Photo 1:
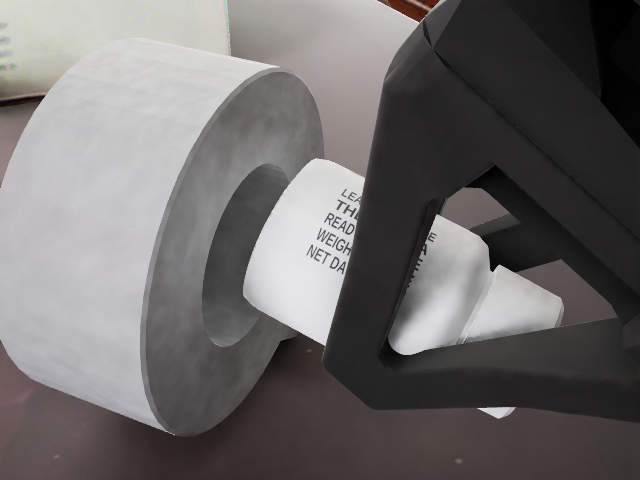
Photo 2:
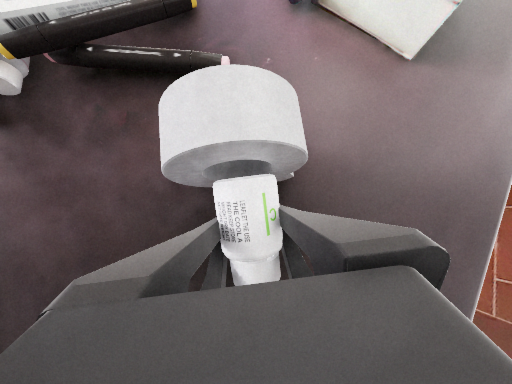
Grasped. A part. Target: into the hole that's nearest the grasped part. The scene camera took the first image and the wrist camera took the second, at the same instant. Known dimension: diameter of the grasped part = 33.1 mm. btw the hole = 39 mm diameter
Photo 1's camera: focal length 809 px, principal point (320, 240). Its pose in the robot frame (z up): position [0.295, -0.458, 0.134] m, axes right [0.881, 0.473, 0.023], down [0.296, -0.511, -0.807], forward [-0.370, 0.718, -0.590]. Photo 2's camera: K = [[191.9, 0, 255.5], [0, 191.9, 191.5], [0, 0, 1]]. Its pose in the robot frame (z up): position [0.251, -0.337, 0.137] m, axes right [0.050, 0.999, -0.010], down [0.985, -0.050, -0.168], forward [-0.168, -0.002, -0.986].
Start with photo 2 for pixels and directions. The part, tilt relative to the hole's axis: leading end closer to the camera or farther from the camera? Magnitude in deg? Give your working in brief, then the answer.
If it were straight, the part would be seen about 75° from end-on
It's seen about 91° from end-on
Its rear end leans 91 - 75 = 16° farther from the camera, so its leading end points closer to the camera
Answer: 16° closer
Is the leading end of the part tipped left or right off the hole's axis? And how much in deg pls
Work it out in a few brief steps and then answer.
Leading end at (243, 177)
50 mm back along its center line: (255, 268)
If it were straight, that would be at (255, 277)
The difference has a component of 1.6 px right
At about 1.95 px/mm, that's 1.6 / 1.95 = 0.8 mm
Its rear end leans asin(0.8 / 50) = 1° that way, so its leading end points left
Answer: 1° left
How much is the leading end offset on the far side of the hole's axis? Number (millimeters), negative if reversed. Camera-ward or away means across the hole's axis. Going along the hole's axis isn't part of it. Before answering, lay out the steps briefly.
Photo 2: leading end at (243, 177), hole at (238, 171)
Photo 1: leading end at (279, 227), hole at (250, 255)
Let g be the gap along the axis, d the offset away from photo 2's camera, and s the offset to the right in photo 2
s ≈ 2.8 mm
In photo 2 it looks 2.9 mm out along the axis: 0.96 g + 0.28 d = 2.9
In photo 1 it looks -7.2 mm across the axis (down is positive): 0.79 d - 0.61 s = -7.2
Solving: g = 5.0 mm, d = -7.0 mm
Answer: -7.0
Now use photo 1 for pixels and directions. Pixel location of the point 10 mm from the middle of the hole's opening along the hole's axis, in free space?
(294, 268)
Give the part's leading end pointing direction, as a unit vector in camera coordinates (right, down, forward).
[-0.88, -0.46, 0.15]
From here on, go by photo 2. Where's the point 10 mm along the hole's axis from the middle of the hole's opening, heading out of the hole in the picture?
(240, 189)
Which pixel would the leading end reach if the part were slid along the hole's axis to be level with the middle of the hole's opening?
(242, 167)
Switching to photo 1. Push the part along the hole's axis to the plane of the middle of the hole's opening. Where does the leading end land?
(257, 220)
